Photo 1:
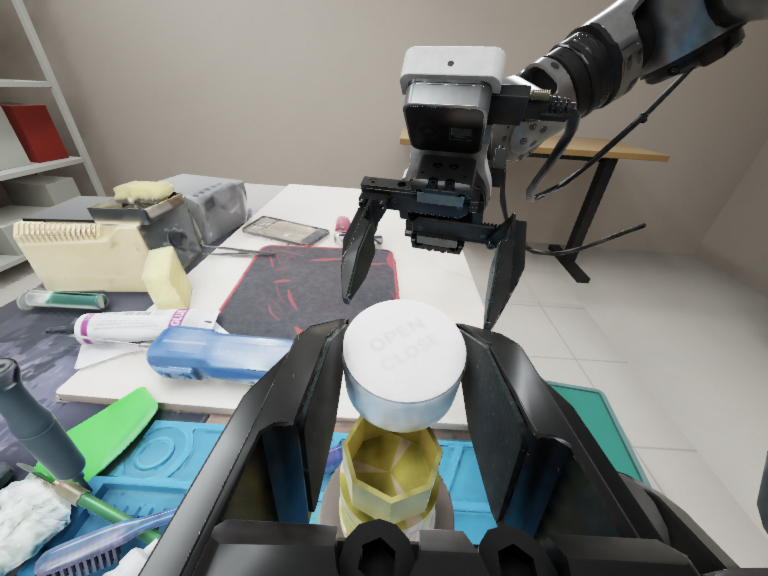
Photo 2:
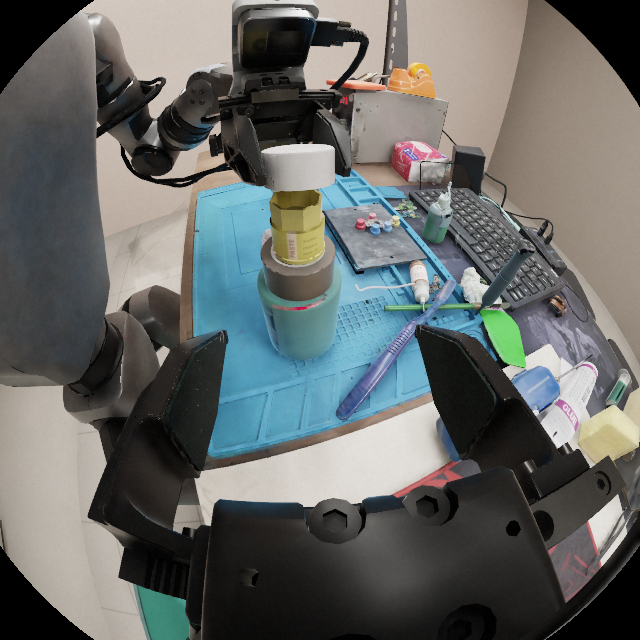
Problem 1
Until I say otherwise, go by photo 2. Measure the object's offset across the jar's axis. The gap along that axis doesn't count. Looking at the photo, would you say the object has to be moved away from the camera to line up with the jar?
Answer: Yes
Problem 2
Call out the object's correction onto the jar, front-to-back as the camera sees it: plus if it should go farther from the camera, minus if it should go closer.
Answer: +14 mm
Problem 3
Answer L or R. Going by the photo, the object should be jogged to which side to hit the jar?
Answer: L
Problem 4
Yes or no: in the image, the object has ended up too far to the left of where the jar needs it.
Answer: No
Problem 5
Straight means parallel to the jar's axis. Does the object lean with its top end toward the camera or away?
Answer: away
